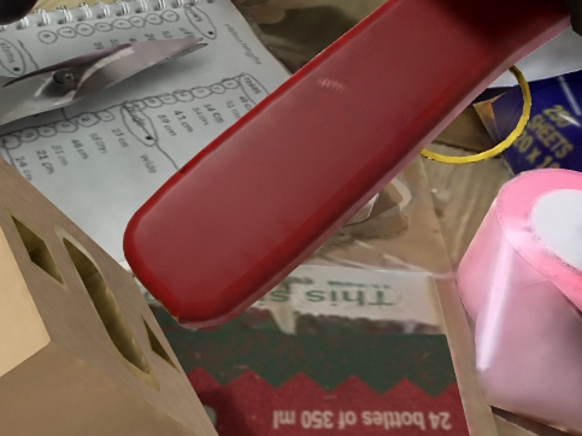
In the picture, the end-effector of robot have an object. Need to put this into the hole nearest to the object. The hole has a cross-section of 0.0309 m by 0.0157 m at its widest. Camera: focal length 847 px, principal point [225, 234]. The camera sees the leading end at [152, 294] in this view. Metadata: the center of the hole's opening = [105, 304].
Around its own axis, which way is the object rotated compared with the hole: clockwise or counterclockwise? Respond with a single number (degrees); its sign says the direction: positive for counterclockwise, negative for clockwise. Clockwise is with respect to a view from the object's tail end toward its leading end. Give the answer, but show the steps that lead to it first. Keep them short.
Across its leading end, its midline runs from [122, 258] to [182, 331]
Matched to the hole, that would run from [127, 262] to [178, 328]
So it's rolled about 17° counterclockwise
Answer: 17
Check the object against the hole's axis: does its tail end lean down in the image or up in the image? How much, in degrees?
up, 7°
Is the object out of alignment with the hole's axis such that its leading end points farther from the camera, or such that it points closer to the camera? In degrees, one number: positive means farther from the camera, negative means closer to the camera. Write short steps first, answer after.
If it were straight, the object would be seen about 81° from end-on
It's seen about 84° from end-on
Its tail end leans 84 - 81 = 3° farther from the camera, so its leading end points closer to the camera
Answer: -3
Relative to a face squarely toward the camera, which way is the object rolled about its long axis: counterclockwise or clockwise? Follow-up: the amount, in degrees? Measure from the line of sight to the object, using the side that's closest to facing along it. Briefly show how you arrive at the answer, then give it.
Across its leading end, its midline runs from [122, 258] to [182, 331]
Square to the camera, that would run from [119, 257] to [184, 331]
So it's rolled about 17° clockwise
Answer: clockwise, 17°
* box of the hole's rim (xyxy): [57, 230, 154, 380]
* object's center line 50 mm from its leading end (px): [348, 122]
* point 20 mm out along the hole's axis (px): [190, 245]
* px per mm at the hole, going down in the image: 5.2
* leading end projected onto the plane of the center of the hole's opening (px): [114, 319]
